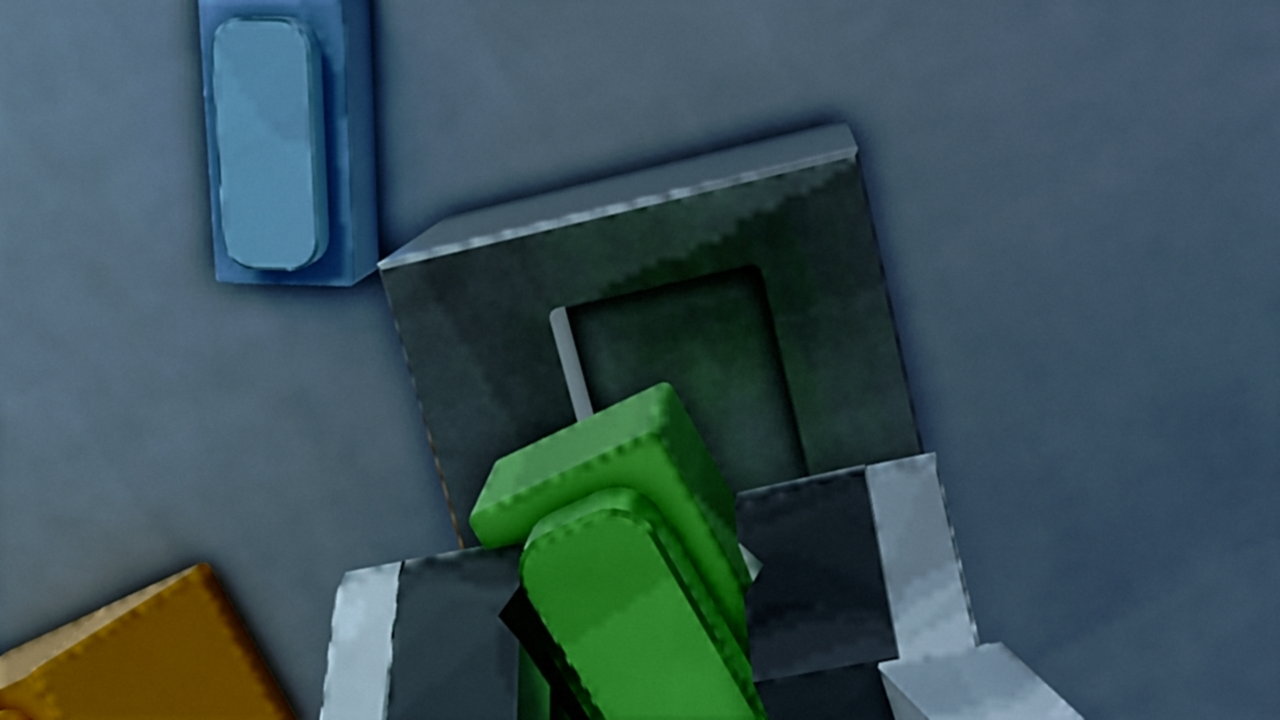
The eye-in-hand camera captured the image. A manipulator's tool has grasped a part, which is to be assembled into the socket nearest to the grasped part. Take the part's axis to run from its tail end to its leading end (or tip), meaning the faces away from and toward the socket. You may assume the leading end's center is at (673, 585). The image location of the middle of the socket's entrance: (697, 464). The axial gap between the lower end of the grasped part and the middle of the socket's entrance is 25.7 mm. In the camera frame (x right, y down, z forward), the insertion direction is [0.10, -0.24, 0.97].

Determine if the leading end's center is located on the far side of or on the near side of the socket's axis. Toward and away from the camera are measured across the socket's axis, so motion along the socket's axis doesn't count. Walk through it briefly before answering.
Leading end at (673, 585), socket at (697, 464)
Gap along the axis ≈ 25.7 mm
Pushed straight in, it lands at (693, 482)
Its miss has a component of 18.4 px to the far side
Scale that way ≈ 9.78 px/mm
Offset = 18.4 / 9.78 = 1.9 mm
Answer: Far side
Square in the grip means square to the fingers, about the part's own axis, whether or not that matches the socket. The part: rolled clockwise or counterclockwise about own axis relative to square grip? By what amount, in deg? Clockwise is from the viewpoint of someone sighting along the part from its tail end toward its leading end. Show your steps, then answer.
Across its leading end, its midline runs from (587, 622) to (762, 546)
Square in the fingers, that would run from (578, 603) to (770, 566)
So it's rolled about 13° counterclockwise
Answer: Counterclockwise, 13°
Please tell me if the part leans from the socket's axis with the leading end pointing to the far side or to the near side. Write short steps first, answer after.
If it were straight, the part would be seen about 23° from end-on
It's seen about 28° from end-on
Its tail end leans 28 - 23 = 5° to the far side, so its leading end points to the near side
Answer: Near side
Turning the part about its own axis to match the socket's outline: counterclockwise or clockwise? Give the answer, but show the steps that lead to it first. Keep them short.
Across its leading end, its midline runs from (587, 622) to (762, 546)
Matched to the socket, that would run from (578, 602) to (771, 567)
So it's rolled about 14° counterclockwise
Answer: Clockwise
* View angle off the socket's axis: 18°
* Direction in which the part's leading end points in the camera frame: [0.11, -0.33, 0.94]
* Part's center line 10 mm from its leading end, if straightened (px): (663, 637)
